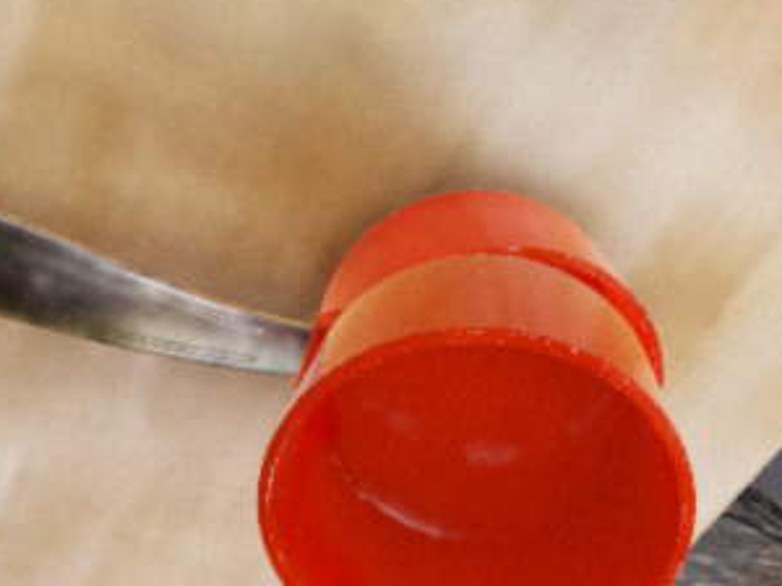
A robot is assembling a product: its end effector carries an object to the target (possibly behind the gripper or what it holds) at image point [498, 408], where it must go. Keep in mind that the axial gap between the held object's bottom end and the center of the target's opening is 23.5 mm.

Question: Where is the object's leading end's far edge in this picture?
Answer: [523, 541]
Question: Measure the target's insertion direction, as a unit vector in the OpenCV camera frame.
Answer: [-0.21, -0.56, 0.81]
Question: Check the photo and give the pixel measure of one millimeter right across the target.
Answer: 4.8
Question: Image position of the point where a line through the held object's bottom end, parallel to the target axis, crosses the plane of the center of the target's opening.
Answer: [460, 344]
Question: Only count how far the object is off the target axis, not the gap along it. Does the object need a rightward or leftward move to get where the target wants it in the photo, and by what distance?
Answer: Rightward, 3.0 mm
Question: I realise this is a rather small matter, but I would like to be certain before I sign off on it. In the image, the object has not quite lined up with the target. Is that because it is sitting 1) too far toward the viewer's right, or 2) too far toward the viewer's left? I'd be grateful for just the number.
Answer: 2
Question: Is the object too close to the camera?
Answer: Yes.
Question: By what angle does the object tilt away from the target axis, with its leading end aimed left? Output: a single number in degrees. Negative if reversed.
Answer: -10
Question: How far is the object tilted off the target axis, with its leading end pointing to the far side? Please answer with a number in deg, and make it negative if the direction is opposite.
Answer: +8
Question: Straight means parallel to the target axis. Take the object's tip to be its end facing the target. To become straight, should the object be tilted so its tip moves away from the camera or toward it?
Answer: It should be tilted so its tip moves toward the camera.
